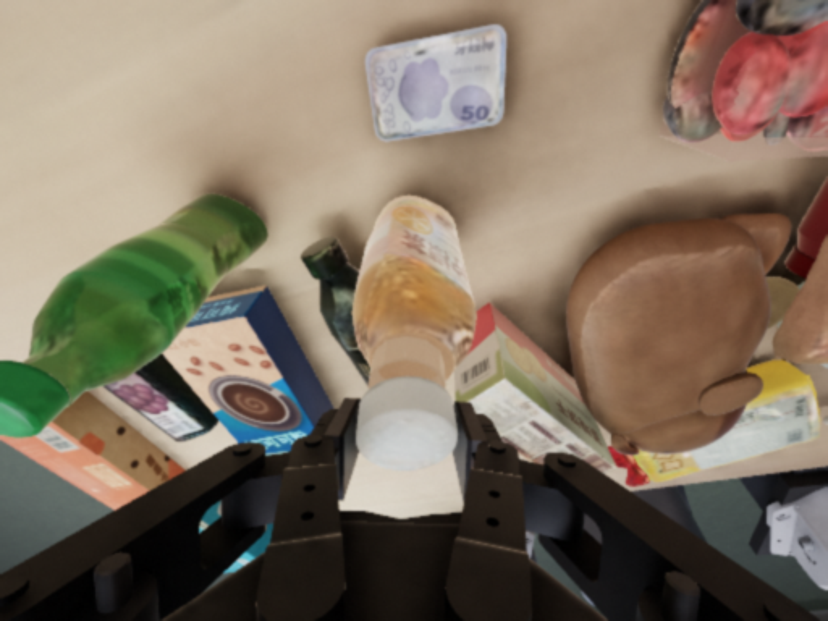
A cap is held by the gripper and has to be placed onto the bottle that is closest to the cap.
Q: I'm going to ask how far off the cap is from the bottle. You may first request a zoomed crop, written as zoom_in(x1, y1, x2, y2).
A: zoom_in(320, 310, 490, 480)
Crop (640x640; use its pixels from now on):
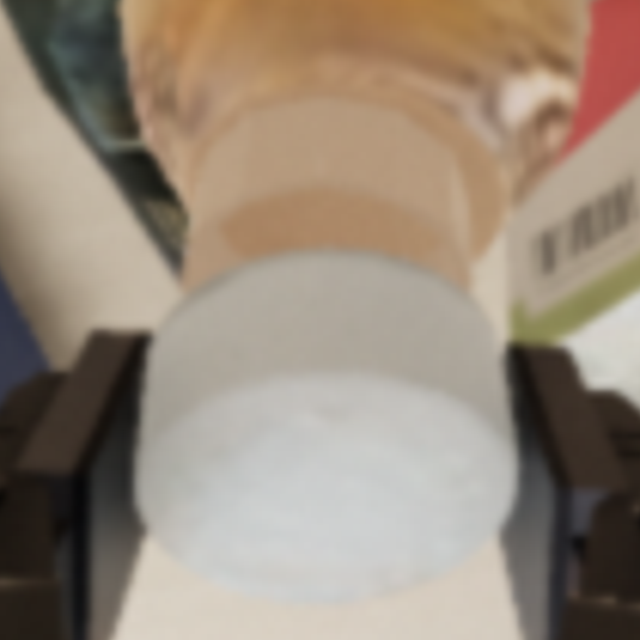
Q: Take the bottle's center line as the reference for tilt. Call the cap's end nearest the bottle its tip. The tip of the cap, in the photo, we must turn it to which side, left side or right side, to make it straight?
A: right
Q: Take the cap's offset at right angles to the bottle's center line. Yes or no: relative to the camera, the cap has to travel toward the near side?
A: Yes
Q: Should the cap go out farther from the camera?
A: No
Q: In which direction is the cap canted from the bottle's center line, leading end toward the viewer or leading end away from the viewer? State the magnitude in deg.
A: 0°
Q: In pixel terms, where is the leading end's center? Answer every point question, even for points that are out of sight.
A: (323, 368)
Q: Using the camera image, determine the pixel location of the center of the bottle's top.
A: (325, 286)
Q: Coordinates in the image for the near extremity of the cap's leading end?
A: (333, 242)
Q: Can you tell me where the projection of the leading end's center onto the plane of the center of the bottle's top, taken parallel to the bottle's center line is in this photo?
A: (328, 307)
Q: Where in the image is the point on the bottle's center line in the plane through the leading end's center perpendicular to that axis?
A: (320, 346)
